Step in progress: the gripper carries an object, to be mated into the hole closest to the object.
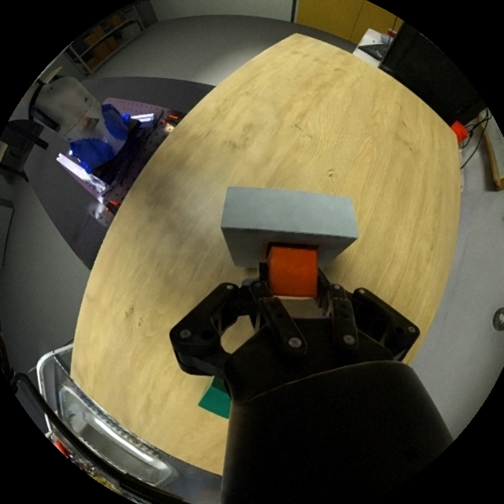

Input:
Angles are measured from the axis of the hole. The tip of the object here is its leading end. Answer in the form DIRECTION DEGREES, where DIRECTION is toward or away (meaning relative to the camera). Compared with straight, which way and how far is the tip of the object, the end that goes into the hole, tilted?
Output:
toward 4
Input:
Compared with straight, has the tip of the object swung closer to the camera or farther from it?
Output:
closer
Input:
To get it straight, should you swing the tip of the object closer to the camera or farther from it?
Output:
farther
